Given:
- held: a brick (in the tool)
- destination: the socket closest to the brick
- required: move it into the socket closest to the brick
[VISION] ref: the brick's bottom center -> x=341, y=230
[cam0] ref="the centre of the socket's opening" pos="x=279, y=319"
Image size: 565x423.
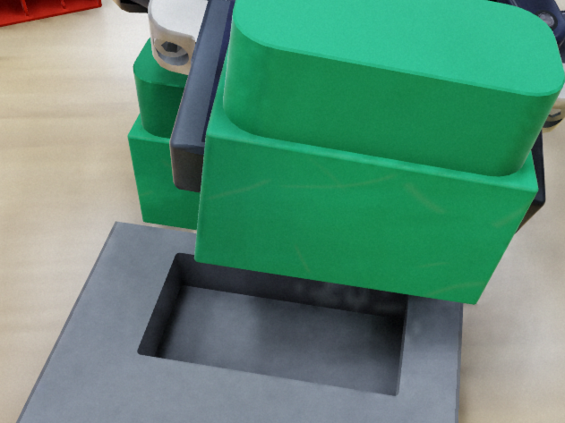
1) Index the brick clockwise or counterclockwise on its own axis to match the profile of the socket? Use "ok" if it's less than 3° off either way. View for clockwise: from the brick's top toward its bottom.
clockwise
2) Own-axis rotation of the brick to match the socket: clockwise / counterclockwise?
clockwise
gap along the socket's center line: 32.1 mm
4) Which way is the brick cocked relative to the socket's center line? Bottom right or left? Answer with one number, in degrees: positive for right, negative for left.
-7.8
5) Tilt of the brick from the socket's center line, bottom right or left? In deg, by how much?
left, 7.8°
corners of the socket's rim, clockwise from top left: x=176, y=252, x=410, y=287, x=398, y=396, x=135, y=353
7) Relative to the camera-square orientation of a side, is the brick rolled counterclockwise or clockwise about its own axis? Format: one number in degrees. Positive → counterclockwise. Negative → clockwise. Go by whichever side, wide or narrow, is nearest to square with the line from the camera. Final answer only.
9.9
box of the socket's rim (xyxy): [135, 252, 410, 396]
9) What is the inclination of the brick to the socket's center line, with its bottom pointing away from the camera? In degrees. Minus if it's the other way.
1.2
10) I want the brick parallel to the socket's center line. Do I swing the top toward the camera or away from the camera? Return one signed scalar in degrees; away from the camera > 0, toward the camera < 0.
1.2
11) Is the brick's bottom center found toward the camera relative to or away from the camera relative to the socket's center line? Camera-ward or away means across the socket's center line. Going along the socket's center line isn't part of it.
away
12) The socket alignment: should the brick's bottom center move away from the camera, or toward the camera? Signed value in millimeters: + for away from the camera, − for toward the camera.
-2.8
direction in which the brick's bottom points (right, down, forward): [-0.19, 0.69, 0.69]
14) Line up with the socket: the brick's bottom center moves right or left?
left
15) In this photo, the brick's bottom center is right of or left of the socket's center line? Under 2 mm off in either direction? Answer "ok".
right
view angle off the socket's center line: 35.2°
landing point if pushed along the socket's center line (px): x=334, y=312
